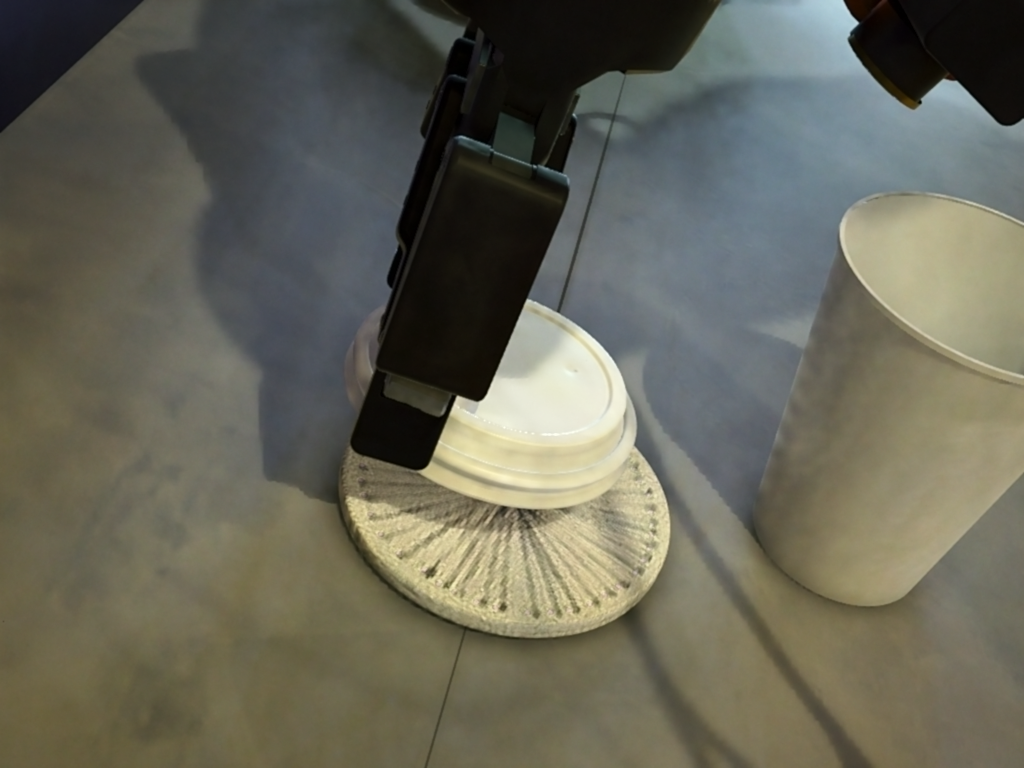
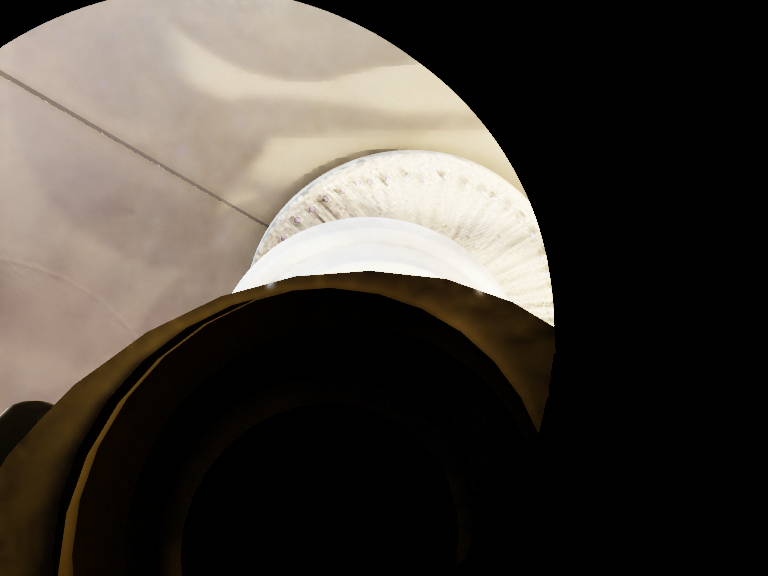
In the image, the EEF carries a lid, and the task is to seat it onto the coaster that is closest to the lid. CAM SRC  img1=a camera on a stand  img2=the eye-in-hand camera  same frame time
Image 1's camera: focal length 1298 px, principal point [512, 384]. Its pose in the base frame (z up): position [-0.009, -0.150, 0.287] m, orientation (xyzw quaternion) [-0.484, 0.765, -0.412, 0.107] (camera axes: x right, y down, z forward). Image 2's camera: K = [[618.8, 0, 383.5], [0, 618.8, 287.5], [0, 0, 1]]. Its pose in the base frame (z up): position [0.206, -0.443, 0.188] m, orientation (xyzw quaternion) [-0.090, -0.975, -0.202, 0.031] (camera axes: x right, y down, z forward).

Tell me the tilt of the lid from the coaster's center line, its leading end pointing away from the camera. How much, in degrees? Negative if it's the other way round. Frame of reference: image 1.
-6
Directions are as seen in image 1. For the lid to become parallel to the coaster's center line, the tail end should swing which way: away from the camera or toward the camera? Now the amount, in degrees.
Toward, 6 degrees
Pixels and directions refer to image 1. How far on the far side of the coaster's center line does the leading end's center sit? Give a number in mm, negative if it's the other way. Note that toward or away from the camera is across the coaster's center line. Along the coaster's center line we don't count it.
8.3
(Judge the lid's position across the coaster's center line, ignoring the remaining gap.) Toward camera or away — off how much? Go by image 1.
8.3 mm away from the camera.
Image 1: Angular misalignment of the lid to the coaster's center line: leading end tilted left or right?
Left
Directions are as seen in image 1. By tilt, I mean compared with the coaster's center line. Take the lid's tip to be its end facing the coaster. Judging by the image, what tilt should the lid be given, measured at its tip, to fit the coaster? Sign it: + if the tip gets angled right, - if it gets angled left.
4°
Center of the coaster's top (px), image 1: [509, 487]
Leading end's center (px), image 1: [489, 403]
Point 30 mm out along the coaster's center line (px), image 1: [533, 417]
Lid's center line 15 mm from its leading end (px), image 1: [506, 364]
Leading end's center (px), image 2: [369, 371]
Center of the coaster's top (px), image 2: [408, 315]
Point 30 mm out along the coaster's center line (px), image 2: [422, 361]
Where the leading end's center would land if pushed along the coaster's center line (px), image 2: [363, 335]
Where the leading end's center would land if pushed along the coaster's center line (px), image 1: [473, 456]
